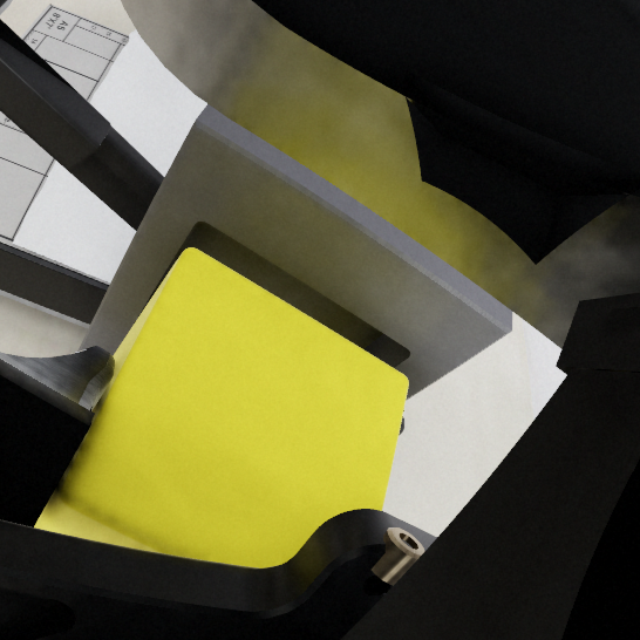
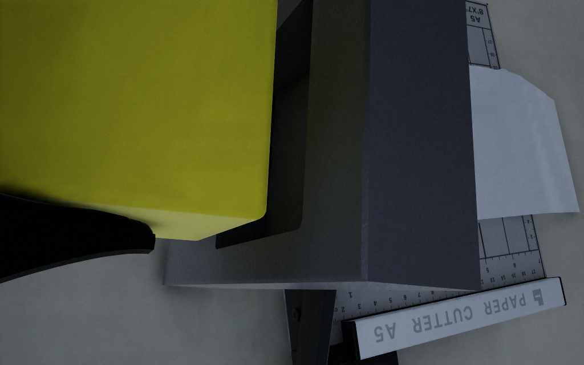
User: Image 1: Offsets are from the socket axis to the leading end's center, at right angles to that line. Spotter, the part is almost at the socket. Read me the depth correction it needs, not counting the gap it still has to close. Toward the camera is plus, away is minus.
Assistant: -3.6 mm
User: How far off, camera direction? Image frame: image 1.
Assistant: 3.6 mm too close to the camera.
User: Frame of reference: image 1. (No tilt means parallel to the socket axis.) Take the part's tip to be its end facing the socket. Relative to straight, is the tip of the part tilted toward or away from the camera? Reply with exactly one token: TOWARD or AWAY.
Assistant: TOWARD
